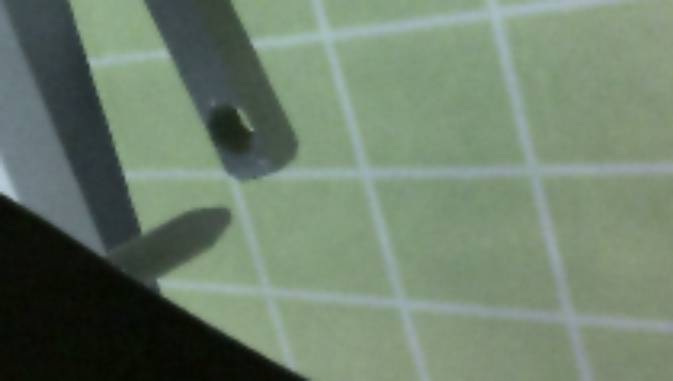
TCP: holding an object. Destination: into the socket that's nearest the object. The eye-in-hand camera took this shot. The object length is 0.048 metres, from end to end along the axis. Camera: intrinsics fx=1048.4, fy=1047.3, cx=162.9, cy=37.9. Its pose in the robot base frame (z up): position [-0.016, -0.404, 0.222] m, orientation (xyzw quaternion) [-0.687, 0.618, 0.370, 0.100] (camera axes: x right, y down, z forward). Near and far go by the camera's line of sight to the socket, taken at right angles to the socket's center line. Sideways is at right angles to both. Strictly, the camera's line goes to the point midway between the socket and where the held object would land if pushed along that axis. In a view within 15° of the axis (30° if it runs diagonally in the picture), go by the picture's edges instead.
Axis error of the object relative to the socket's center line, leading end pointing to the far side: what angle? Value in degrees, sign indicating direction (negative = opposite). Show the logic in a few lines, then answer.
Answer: If it were straight, the object would be seen about 47° from end-on
It's seen about 49° from end-on
Its back end leans 49 - 47 = 2° to the far side, so its leading end points to the near side
Answer: -2

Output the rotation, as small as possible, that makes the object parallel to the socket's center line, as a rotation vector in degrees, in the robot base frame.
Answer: [6, -3, 0]

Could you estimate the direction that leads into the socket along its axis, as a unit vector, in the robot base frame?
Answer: [0.00, 0.00, -1.00]

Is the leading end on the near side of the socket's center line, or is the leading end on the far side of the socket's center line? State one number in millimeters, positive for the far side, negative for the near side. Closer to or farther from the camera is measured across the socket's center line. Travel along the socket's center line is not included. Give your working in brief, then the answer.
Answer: Leading end at x=226, y=214, socket at x=229, y=129
Gap along the axis ≈ 14.1 mm
Pushed straight in, it lands at x=289, y=167
Its miss has a component of 26.5 px to the near side
Scale that way ≈ 5.33 px/mm
Offset = 26.5 / 5.33 = 5.0 mm
Answer: -5.0

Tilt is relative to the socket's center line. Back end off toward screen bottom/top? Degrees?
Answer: Toward screen top, 6°

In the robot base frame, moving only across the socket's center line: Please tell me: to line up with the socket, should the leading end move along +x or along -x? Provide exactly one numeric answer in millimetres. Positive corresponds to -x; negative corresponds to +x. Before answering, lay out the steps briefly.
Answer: Move toward the bottom of the picture ≈ -8.8 mm, along [-0.72, -0.70, 0.00]
Move to the far side ≈ 5.0 mm, along [-0.70, 0.72, 0.00]
x: -8.8 × -0.72 + 5.0 × -0.7 = 2.8 mm
Answer: -2.8
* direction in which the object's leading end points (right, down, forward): [0.70, -0.25, 0.66]
